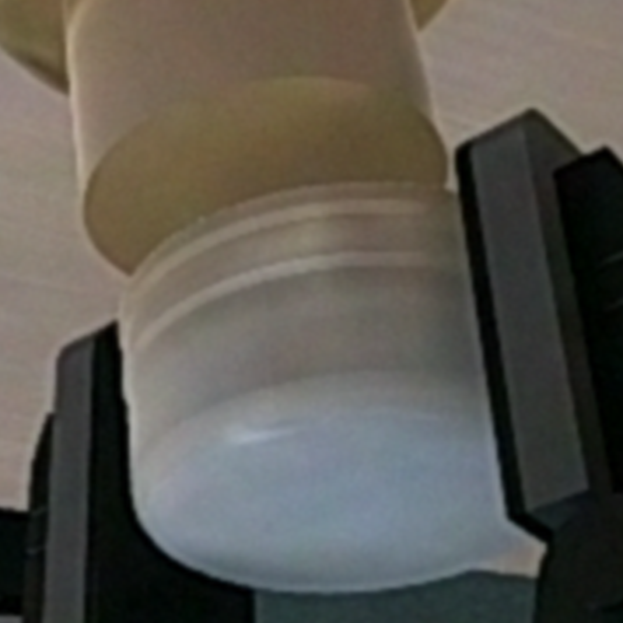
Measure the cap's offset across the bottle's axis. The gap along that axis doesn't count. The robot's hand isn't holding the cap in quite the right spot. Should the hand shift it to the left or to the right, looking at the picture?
It should shift it to the left.
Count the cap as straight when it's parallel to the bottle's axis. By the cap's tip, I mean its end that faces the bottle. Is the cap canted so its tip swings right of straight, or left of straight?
Right
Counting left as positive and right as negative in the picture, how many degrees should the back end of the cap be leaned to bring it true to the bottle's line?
-4°
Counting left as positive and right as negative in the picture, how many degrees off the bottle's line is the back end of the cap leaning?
4°
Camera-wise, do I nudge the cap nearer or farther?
nearer
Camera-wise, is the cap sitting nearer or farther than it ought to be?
farther
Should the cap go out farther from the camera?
No
